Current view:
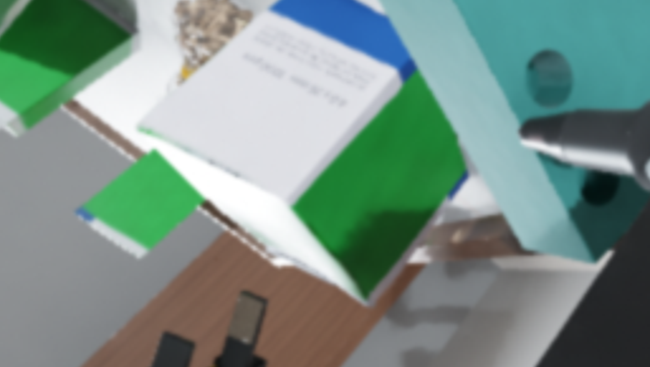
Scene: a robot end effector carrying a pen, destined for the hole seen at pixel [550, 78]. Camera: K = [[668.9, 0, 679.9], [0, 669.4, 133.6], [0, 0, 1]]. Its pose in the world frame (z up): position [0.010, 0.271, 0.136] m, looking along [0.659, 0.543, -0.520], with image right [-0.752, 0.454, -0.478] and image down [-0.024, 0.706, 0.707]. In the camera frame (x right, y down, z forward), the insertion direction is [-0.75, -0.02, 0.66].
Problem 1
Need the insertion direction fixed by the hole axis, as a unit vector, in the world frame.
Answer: [1.00, 0.00, 0.00]

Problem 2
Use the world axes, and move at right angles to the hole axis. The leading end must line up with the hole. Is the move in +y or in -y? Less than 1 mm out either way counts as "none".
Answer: -y

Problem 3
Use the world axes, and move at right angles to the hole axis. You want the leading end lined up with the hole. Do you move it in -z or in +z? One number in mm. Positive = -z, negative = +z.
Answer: +13

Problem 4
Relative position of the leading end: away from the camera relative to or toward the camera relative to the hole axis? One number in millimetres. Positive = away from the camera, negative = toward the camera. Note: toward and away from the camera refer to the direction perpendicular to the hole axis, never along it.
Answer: -8

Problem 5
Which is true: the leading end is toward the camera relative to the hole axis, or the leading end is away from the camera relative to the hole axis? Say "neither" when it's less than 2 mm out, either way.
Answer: Toward

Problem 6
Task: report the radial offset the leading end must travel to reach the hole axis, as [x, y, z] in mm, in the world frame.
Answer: [0.0, -2.6, -13.2]

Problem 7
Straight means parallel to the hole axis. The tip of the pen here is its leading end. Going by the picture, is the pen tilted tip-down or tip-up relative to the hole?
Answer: tip-up

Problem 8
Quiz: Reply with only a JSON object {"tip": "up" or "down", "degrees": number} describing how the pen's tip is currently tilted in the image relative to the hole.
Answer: {"tip": "up", "degrees": 2}

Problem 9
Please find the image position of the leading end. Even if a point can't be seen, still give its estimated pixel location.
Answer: (520, 132)

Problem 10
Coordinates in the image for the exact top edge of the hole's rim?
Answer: (549, 49)

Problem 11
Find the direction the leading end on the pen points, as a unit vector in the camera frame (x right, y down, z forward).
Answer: [-0.79, -0.06, 0.61]

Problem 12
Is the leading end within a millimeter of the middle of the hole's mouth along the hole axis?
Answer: Yes

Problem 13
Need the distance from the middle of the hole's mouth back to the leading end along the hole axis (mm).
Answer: 0

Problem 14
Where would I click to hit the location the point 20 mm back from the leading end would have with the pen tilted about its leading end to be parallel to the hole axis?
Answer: (586, 134)
